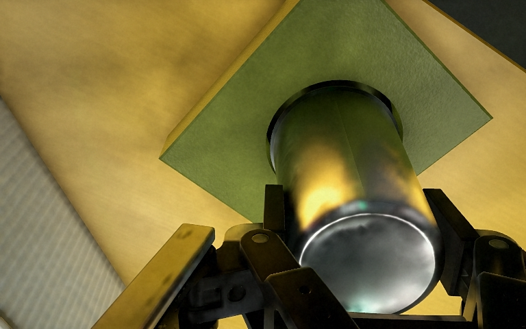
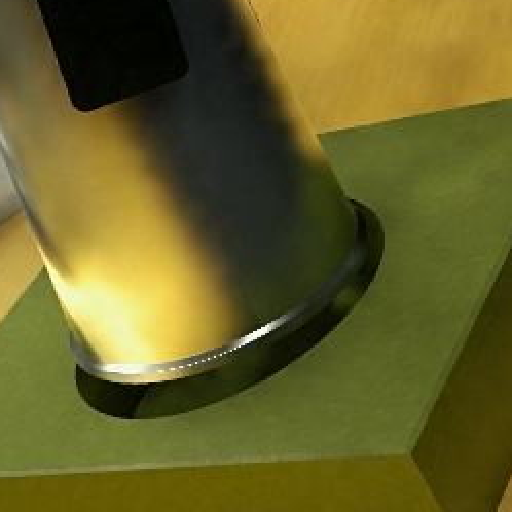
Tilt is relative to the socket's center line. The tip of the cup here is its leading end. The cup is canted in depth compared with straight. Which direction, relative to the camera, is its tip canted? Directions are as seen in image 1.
Away from the camera
